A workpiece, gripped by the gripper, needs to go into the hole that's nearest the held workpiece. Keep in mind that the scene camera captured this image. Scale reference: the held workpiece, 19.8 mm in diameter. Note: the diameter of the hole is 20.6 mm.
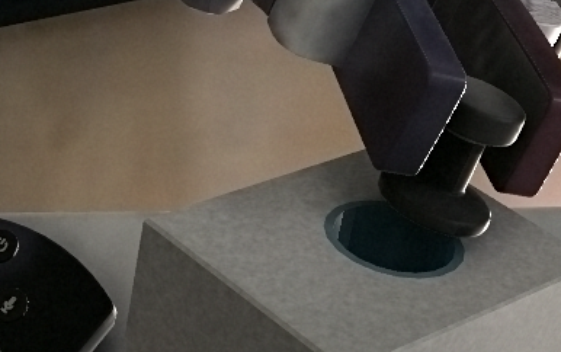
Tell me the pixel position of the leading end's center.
(430, 206)
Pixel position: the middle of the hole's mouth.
(394, 237)
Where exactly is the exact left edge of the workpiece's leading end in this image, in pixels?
(375, 183)
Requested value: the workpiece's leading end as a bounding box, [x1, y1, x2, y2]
[376, 175, 484, 240]
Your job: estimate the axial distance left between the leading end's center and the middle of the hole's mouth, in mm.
4.0 mm
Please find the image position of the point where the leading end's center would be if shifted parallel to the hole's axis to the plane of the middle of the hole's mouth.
(425, 226)
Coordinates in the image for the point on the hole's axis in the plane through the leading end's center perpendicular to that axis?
(398, 217)
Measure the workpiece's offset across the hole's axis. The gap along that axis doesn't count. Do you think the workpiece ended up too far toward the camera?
No
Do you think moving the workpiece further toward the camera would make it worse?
No
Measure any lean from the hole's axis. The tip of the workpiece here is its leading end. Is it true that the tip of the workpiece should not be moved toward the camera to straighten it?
Yes
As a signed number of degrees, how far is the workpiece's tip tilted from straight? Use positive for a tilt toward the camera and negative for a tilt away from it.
+5.6°
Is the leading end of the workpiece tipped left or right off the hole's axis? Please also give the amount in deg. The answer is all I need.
Left, 10.2°
